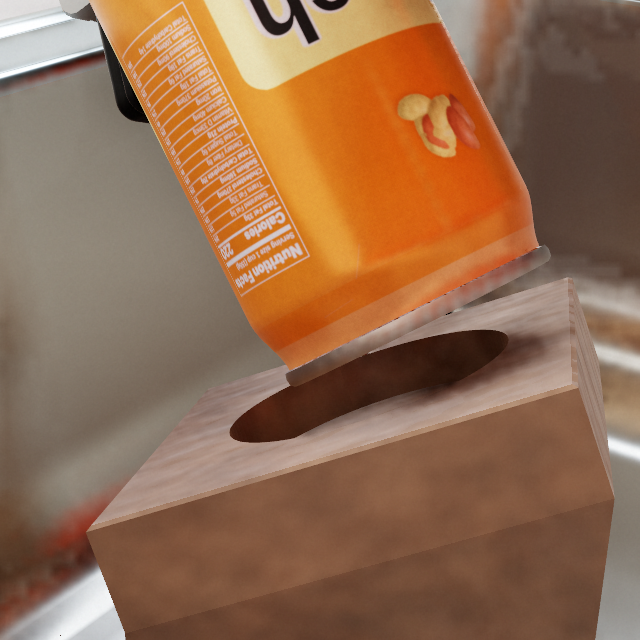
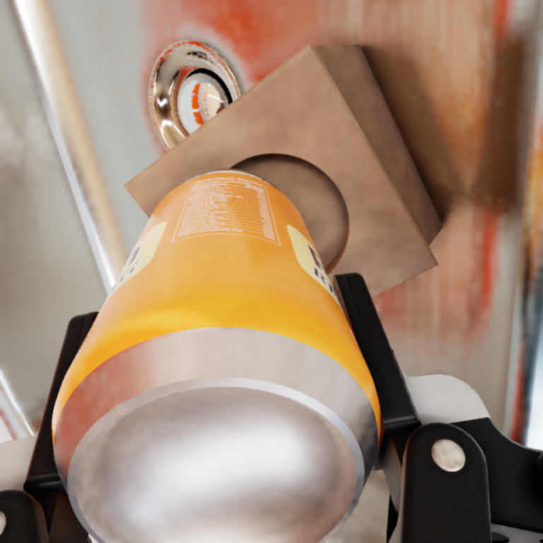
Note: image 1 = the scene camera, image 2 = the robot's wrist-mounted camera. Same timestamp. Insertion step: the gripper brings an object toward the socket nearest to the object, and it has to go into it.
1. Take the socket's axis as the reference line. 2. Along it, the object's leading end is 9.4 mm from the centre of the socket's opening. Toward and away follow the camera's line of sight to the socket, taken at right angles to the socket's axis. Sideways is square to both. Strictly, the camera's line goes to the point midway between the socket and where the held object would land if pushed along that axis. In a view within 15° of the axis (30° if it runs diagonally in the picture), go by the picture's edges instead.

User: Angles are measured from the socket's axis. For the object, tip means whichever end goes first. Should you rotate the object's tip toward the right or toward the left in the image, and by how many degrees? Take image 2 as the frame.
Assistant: Toward the right, 11°

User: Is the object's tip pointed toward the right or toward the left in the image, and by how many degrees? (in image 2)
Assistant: Toward the left, 11°

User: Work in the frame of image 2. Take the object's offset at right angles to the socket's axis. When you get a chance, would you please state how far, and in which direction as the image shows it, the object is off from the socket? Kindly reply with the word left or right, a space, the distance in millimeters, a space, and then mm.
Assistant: left 14 mm

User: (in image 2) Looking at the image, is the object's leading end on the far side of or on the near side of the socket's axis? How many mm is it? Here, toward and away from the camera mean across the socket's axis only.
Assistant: 9 mm to the far side

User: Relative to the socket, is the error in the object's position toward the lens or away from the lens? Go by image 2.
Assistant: Away from the lens

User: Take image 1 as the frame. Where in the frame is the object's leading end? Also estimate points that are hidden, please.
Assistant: [421, 323]

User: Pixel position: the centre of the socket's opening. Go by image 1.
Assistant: [367, 383]

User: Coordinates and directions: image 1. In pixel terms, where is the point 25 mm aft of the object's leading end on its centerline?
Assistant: [360, 201]

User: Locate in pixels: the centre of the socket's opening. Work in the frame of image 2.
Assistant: [275, 228]

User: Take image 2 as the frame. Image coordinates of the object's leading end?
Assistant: [228, 240]

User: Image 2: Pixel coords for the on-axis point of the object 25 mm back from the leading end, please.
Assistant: [227, 269]

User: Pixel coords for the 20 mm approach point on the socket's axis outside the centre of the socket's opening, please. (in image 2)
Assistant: [267, 247]

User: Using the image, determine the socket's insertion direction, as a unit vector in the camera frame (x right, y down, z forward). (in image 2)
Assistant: [0.13, -0.41, 0.90]

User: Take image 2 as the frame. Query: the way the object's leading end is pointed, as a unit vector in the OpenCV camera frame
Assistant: [-0.08, -0.44, 0.89]

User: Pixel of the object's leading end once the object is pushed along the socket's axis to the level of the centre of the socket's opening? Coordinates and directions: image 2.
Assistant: [233, 231]

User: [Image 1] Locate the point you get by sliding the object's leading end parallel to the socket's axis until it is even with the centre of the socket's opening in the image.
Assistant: [437, 371]
